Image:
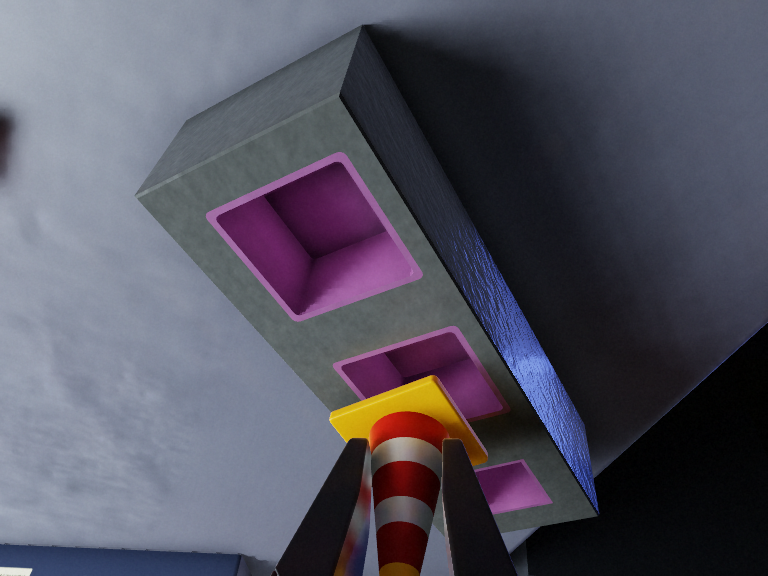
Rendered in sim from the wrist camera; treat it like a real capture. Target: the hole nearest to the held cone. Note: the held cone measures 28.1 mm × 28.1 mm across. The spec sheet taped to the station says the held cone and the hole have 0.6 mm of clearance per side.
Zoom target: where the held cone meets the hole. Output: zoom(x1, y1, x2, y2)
zoom(210, 196, 590, 576)
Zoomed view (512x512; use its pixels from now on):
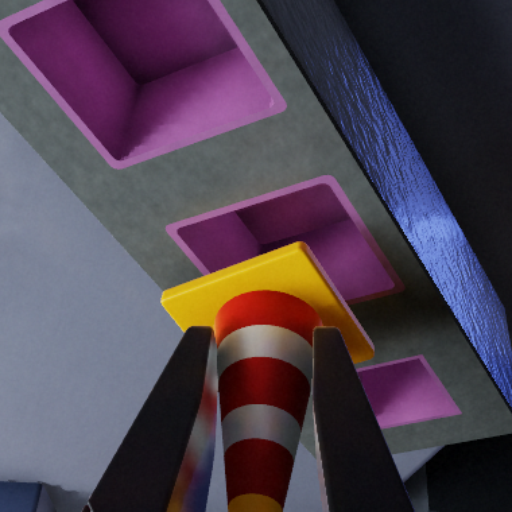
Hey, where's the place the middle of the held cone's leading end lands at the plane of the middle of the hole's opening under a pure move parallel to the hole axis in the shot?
[272, 284]
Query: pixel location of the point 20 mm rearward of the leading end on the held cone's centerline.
[262, 412]
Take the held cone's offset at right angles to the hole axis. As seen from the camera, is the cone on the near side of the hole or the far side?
far
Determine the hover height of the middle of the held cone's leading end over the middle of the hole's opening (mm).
7.7
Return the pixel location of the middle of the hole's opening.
[286, 259]
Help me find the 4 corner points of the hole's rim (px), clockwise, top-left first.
[173, 229], [326, 181], [396, 287], [253, 324]
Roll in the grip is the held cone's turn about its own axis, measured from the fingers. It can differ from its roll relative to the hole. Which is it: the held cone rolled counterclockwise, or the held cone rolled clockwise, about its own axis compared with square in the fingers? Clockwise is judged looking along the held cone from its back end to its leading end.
counterclockwise
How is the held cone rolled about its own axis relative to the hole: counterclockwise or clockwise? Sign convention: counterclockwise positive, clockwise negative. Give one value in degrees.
1
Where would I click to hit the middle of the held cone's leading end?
[269, 319]
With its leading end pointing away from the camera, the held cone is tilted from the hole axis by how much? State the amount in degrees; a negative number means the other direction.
8
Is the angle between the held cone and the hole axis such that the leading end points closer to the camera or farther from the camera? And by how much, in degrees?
8° farther
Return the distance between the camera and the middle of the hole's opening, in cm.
15.6 cm
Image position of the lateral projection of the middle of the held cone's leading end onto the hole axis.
[284, 294]
